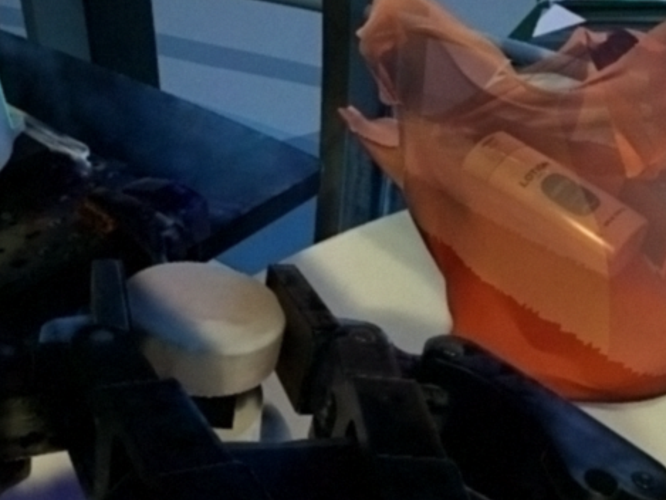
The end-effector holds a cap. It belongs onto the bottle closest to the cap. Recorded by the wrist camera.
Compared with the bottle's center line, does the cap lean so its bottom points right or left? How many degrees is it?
9 degrees left
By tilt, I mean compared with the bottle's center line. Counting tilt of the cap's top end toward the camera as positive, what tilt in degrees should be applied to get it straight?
9°
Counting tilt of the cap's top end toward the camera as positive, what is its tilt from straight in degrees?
-9°
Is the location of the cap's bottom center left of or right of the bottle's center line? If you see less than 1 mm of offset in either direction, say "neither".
neither
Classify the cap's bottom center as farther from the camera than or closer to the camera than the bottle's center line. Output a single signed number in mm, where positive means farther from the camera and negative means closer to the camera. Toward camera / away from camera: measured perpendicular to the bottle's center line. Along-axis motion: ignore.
1.6
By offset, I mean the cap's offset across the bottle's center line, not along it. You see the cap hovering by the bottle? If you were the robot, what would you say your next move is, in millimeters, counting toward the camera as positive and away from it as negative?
+1.6 mm
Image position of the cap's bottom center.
(196,344)
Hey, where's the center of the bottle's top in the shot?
(195,394)
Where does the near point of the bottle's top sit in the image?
(195,449)
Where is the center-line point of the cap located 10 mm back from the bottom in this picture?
(202,310)
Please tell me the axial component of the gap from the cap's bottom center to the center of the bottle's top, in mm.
16.5
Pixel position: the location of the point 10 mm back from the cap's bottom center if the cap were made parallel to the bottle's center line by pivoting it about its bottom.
(195,314)
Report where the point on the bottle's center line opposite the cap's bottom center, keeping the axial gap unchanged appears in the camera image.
(194,349)
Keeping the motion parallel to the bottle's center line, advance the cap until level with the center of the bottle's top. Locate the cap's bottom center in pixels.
(197,389)
